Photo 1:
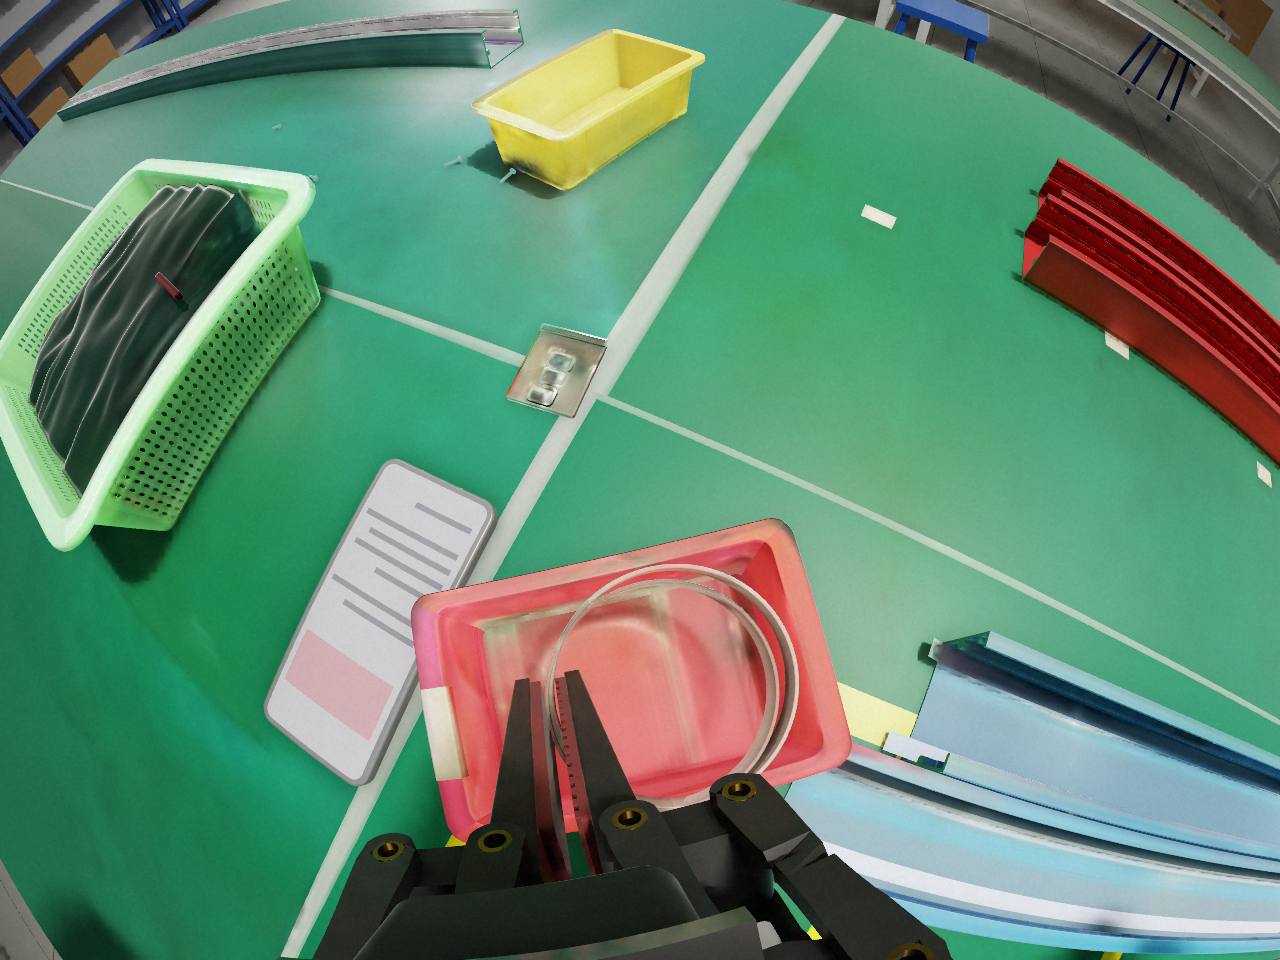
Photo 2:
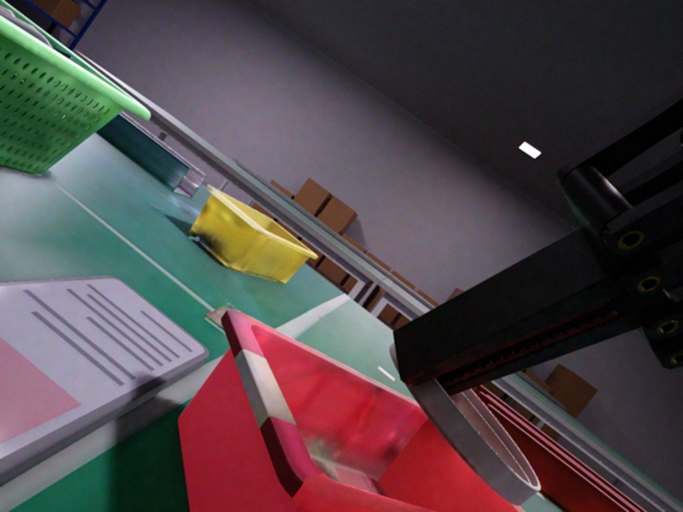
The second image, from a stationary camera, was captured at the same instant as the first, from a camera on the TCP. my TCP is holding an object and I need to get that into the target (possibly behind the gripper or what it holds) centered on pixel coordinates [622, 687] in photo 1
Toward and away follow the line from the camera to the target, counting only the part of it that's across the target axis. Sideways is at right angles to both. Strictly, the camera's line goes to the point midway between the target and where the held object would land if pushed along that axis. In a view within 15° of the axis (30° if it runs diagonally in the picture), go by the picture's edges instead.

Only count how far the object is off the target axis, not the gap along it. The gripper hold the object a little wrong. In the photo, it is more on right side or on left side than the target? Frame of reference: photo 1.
Right side

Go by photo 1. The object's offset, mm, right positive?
15 mm

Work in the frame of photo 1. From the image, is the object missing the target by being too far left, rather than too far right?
No

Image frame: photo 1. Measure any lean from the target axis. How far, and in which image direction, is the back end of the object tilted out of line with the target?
9° to the right

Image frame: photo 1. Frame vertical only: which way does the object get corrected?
Toward the top

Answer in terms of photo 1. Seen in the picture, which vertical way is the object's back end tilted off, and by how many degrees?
Down, 6°

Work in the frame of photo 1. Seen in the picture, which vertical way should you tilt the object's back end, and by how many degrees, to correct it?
Up, 6°

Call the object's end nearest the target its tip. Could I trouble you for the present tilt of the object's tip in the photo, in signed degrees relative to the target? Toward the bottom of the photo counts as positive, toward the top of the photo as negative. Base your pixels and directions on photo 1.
-6°
